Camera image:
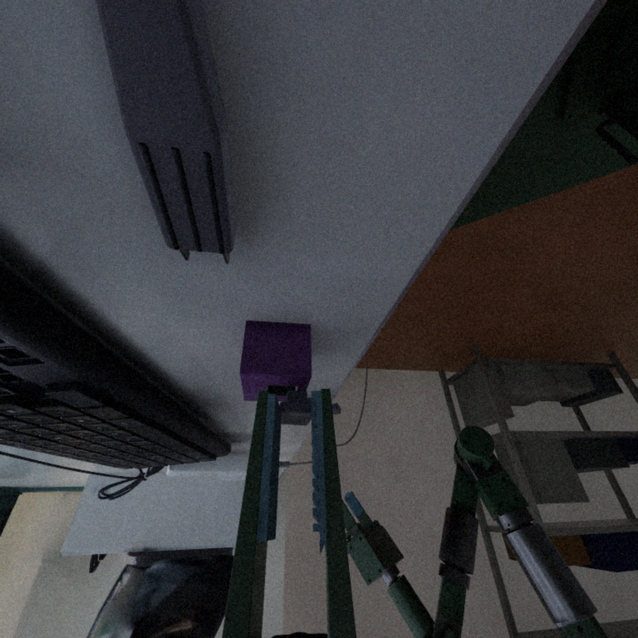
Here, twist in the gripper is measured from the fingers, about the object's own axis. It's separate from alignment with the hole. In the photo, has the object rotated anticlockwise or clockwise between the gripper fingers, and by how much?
It has rotated 15° clockwise between the fingers.
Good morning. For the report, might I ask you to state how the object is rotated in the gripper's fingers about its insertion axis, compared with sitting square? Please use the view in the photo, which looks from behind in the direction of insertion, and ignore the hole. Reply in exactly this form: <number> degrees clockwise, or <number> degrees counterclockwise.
15 degrees clockwise
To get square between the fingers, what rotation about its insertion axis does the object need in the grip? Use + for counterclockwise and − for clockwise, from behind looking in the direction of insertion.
15°
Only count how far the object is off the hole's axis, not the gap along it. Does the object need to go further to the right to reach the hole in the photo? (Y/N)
N
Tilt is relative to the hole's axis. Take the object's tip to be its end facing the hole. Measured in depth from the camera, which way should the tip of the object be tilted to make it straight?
Toward the camera
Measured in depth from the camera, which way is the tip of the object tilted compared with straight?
Away from the camera
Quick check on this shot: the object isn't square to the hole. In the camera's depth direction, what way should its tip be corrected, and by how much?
Toward the camera, 6°
